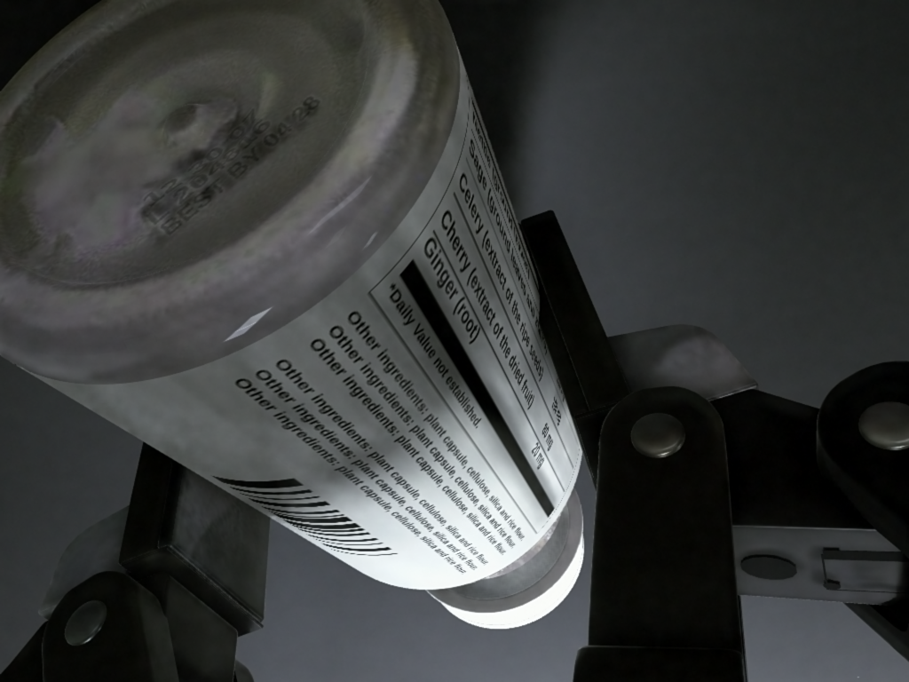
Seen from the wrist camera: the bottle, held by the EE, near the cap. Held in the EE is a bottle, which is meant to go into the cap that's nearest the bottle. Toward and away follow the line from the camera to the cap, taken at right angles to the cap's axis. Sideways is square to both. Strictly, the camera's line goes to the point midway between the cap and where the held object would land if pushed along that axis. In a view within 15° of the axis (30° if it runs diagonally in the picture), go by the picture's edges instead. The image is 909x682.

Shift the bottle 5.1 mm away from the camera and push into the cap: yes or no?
No. Tilt the bottle's rear end 5 degrees right and 10 degrees away from the camera, pivoting on its leading end. Then make that move, and guide it straight in.
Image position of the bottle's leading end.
(477, 490)
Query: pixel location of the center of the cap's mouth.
(491, 523)
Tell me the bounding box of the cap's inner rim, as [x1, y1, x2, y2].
[417, 456, 569, 599]
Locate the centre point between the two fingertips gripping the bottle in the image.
(376, 315)
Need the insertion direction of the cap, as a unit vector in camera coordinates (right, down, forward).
[0.26, 0.64, 0.72]
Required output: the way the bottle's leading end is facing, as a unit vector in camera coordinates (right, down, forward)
[0.28, 0.48, 0.83]
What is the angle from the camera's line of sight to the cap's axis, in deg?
30
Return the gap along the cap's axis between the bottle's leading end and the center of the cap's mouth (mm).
22.8
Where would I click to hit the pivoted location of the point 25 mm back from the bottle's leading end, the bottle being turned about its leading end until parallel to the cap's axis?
(444, 419)
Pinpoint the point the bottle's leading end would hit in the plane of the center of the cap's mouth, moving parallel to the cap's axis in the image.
(501, 541)
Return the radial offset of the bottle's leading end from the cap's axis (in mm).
5.1
